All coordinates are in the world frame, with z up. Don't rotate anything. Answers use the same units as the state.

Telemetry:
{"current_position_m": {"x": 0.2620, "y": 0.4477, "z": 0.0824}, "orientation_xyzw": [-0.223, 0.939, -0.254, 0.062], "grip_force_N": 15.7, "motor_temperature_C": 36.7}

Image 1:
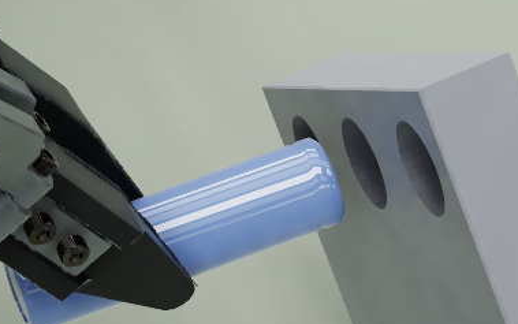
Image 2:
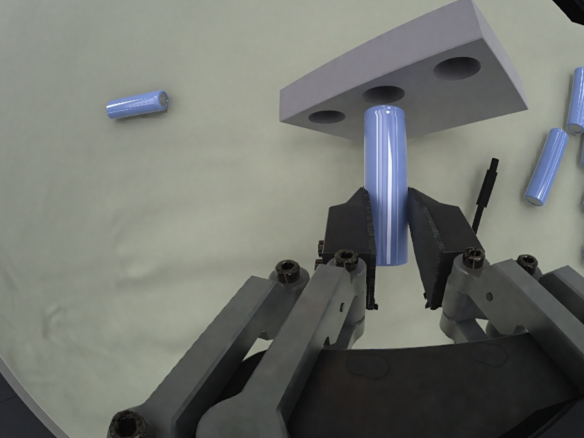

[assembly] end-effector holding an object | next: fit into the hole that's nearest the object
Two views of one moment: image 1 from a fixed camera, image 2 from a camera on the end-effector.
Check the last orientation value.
[-0.223, 0.939, -0.254, 0.062]
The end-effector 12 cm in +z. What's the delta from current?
{"x": 0.0000, "y": 0.0000, "z": 0.1200}
